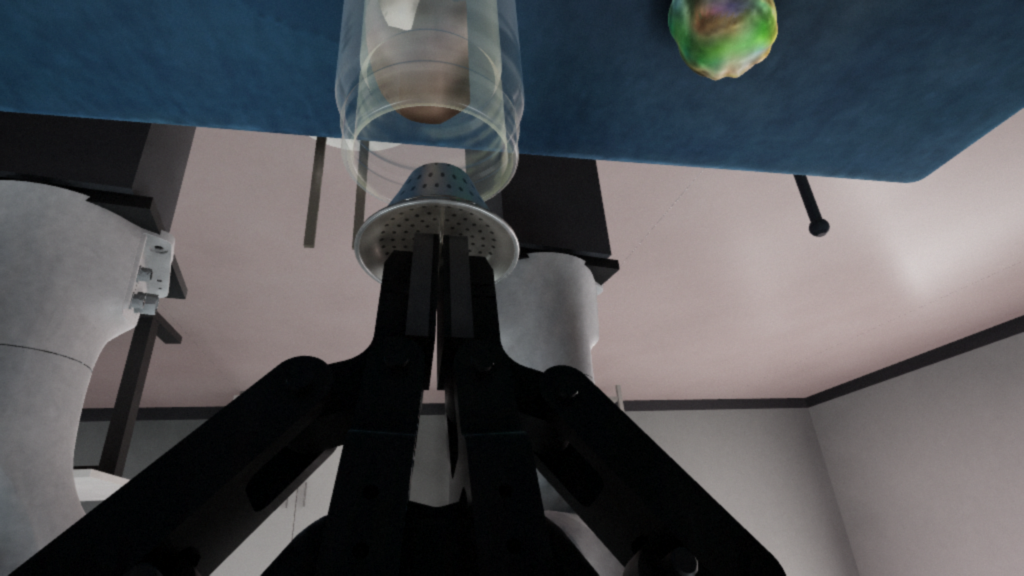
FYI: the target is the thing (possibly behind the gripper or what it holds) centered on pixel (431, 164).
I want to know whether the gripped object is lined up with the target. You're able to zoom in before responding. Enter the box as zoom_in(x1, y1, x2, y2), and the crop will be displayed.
zoom_in(290, 60, 570, 340)
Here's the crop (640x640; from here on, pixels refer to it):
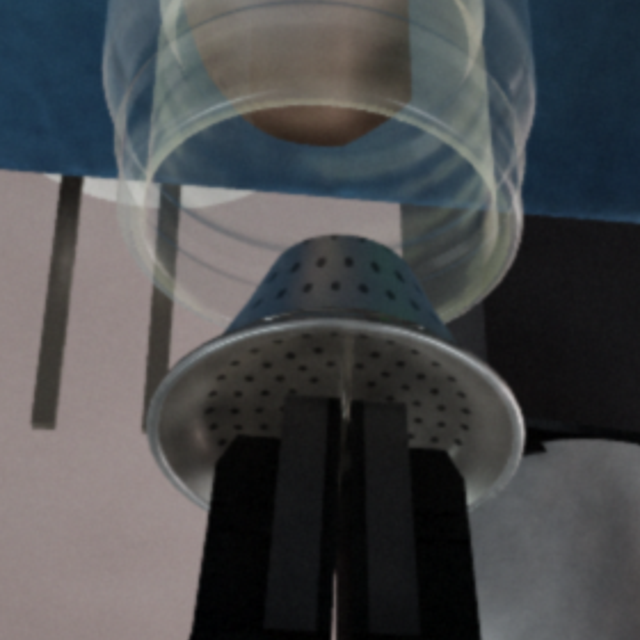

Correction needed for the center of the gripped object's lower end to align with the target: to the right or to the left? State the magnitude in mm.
left, 2 mm

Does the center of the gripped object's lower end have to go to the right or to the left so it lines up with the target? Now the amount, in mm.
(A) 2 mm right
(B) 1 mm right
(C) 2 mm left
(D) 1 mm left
C

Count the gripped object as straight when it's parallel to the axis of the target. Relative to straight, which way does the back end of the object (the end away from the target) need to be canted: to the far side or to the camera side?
Far side

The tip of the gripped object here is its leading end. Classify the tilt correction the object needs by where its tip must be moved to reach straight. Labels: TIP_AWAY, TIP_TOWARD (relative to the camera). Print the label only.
TIP_TOWARD

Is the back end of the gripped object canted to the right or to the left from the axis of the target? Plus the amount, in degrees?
left, 1.3°
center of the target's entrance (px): x=324, y=238
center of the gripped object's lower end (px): x=342, y=288
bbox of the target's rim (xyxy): [141, 108, 499, 338]
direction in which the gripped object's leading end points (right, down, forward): [-0.06, -0.84, 0.54]
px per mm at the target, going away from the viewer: 4.6
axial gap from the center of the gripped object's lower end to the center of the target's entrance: 8 mm
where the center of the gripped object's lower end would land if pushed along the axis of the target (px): x=342, y=240
